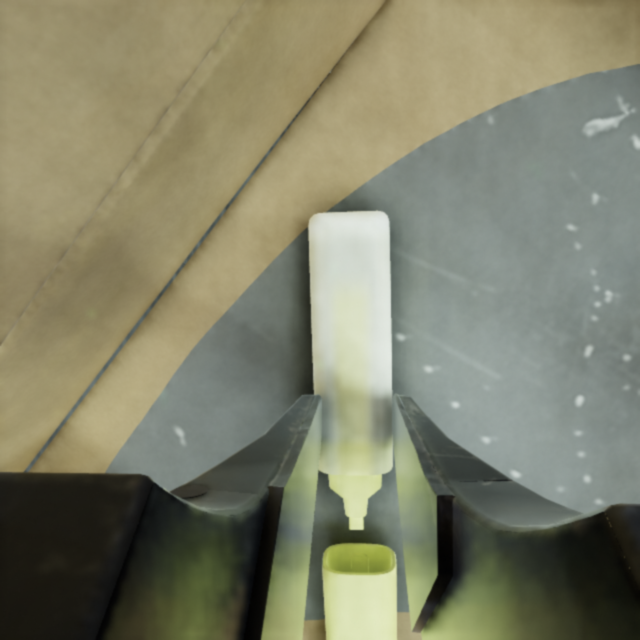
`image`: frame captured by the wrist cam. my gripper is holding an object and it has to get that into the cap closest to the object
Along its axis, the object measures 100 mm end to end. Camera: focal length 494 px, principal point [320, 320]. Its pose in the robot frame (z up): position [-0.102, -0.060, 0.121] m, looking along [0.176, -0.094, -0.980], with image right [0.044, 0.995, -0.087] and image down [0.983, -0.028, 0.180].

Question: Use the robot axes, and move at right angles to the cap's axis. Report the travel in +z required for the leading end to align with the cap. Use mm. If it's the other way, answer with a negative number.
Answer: 2

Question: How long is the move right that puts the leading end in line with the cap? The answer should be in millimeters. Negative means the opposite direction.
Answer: 1

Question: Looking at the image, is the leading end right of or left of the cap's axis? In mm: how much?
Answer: Left, 1 mm

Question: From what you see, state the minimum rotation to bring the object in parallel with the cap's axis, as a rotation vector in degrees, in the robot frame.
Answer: [0, -1, 1]

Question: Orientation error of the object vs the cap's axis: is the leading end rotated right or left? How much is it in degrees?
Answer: Left, 0.5 degrees

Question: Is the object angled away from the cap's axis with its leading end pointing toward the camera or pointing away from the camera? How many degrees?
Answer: Away, 1.1 degrees

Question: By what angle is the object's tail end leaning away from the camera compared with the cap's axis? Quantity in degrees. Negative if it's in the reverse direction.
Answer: -1.1

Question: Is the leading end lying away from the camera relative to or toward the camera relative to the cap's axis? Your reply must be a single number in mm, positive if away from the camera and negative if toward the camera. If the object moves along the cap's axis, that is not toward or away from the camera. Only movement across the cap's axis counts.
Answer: 2

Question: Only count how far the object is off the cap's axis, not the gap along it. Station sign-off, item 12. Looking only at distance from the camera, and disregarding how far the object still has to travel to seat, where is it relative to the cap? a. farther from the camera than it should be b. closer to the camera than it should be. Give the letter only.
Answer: a

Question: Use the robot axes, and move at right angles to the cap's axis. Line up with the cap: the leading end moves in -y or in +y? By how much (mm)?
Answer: +y, 1 mm

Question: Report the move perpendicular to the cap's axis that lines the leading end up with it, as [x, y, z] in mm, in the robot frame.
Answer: [0.0, 0.6, 1.6]

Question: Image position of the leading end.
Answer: [356, 528]

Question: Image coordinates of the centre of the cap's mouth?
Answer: [359, 558]

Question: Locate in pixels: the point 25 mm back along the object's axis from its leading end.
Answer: [354, 457]

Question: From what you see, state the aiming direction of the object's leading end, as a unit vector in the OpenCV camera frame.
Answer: [0.04, 0.98, 0.20]

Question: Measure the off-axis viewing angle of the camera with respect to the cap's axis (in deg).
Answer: 54.0 degrees

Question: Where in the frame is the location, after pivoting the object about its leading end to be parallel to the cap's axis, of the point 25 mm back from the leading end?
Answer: [353, 456]

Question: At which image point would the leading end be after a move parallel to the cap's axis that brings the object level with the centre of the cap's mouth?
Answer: [357, 555]

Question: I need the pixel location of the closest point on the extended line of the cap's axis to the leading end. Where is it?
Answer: [358, 532]
